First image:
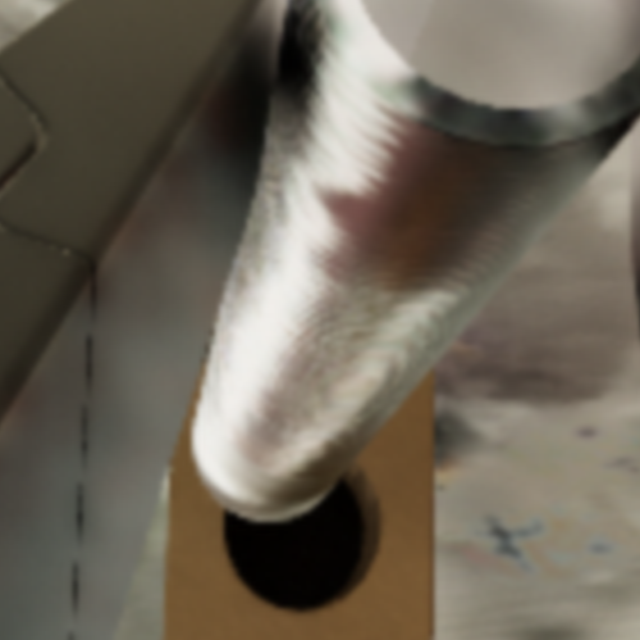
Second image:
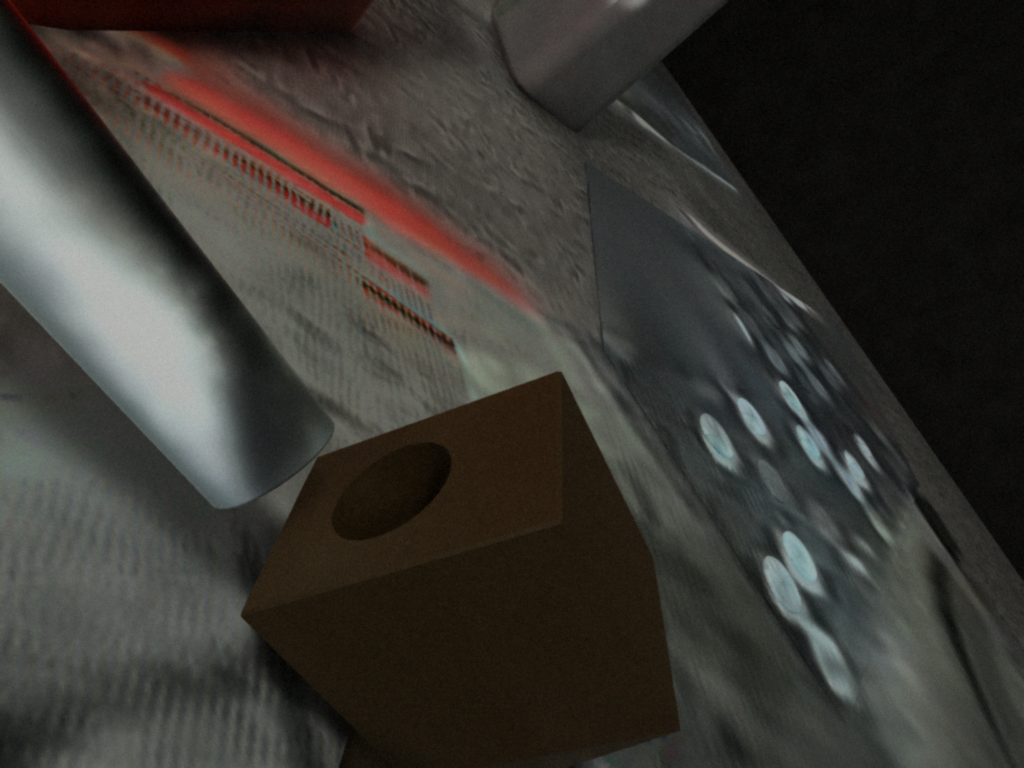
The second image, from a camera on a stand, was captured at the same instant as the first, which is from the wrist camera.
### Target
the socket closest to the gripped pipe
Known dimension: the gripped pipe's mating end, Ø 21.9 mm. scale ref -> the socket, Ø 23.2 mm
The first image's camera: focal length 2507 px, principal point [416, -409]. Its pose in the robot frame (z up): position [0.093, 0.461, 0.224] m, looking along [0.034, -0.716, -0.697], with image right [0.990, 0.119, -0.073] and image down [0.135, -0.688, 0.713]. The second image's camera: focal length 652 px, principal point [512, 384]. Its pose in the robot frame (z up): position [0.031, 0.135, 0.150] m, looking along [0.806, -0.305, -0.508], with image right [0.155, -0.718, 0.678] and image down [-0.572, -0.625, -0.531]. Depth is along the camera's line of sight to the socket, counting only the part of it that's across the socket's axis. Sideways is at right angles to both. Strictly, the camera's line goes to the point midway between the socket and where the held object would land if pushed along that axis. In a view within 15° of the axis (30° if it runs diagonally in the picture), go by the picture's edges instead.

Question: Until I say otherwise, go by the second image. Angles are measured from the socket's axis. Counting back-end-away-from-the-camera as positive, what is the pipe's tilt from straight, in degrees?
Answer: 2 degrees

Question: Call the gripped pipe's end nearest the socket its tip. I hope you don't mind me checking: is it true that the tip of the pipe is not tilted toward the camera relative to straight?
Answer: No

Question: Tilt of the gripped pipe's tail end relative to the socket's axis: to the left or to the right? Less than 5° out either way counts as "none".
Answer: none

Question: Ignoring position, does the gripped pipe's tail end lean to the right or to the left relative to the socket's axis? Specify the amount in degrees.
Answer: 1° left

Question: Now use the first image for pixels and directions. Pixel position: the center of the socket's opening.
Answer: [302, 525]

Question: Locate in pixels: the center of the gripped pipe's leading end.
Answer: [269, 439]

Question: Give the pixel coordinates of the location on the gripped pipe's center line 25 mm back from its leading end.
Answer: [279, 419]

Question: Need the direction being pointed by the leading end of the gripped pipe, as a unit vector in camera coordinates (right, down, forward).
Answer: [-0.10, 0.41, 0.90]

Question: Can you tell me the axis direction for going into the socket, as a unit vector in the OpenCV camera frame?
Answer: [-0.08, 0.38, 0.92]

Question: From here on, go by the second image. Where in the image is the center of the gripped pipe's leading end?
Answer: [277, 464]

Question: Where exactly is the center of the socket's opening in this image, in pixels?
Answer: [391, 488]

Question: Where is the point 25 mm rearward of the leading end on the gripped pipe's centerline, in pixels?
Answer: [169, 337]

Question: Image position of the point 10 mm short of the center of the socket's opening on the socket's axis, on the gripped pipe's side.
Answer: [360, 445]

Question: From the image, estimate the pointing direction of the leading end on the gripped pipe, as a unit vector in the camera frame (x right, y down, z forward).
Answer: [0.45, 0.77, 0.44]

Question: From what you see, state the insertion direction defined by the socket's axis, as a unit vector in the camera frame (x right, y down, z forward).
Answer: [0.42, 0.78, 0.47]

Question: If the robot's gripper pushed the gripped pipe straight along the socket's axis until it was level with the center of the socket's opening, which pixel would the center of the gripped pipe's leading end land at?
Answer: [329, 528]

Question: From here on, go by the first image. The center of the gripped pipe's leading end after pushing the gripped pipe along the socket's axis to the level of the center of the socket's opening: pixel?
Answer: [266, 446]

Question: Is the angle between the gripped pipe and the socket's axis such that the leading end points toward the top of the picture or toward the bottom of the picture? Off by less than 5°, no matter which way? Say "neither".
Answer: neither
